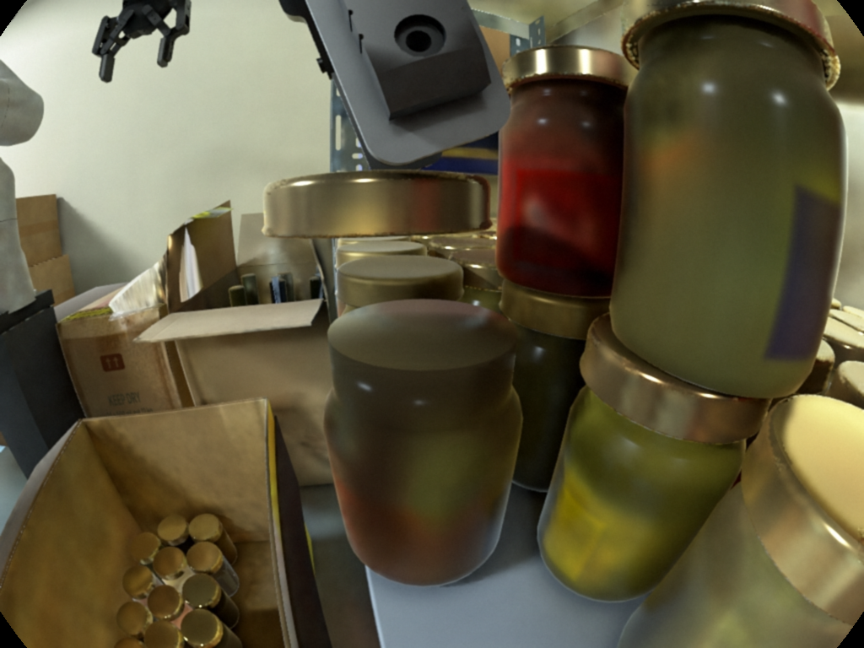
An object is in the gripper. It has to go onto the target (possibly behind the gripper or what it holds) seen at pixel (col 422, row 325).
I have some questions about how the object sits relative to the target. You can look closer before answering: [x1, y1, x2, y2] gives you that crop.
[230, 20, 670, 460]
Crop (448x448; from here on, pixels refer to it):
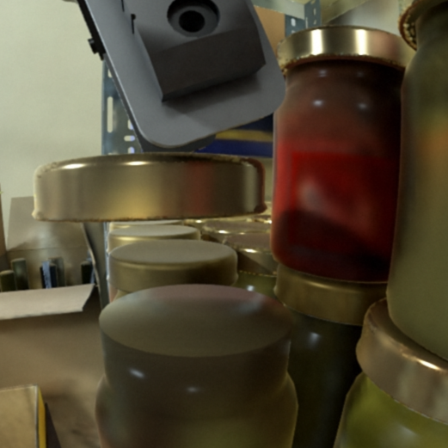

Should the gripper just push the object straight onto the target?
Not yet. Shift the object 9.9 mm right and 5.0 mm closer to the camera. Then guide it straight on.
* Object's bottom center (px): (149, 208)
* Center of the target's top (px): (195, 311)
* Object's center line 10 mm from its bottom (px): (149, 164)
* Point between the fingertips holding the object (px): (189, 127)
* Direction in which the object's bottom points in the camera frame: [-0.01, 0.94, 0.35]
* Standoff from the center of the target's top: 22.5 mm
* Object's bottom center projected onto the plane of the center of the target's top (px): (152, 304)
